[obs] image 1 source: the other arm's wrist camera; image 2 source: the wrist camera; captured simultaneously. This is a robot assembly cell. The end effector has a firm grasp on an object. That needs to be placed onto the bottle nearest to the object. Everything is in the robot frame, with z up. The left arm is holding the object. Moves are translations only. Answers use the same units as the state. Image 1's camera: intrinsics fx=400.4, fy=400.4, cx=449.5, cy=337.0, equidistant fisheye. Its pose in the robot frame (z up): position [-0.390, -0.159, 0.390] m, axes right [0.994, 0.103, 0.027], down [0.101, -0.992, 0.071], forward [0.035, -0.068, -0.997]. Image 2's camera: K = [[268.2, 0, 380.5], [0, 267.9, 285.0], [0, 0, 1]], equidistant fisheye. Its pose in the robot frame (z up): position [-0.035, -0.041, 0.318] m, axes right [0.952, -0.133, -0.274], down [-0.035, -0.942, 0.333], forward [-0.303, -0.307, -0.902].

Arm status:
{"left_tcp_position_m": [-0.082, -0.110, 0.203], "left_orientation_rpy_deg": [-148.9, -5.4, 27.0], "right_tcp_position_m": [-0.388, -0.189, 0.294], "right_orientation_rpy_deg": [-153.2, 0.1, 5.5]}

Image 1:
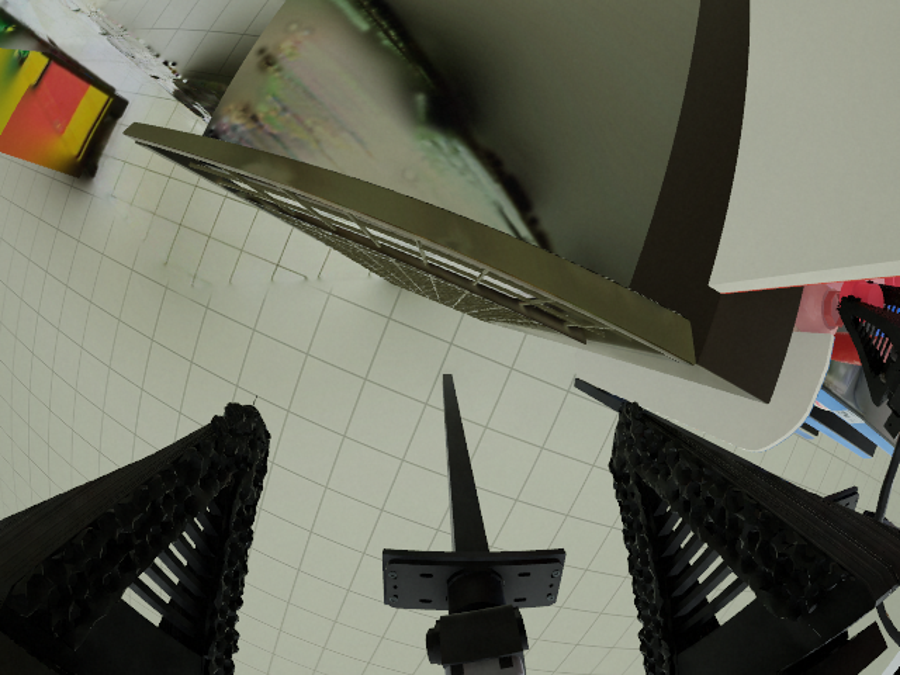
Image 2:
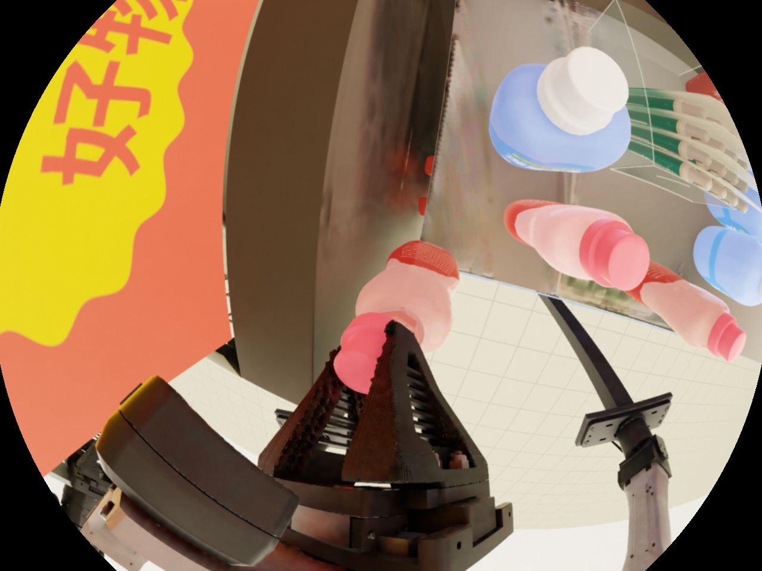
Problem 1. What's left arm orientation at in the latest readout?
[-148.9, -5.4, 27.0]
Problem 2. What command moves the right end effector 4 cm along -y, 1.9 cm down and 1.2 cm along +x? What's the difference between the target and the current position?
[0.012, -0.040, -0.019]
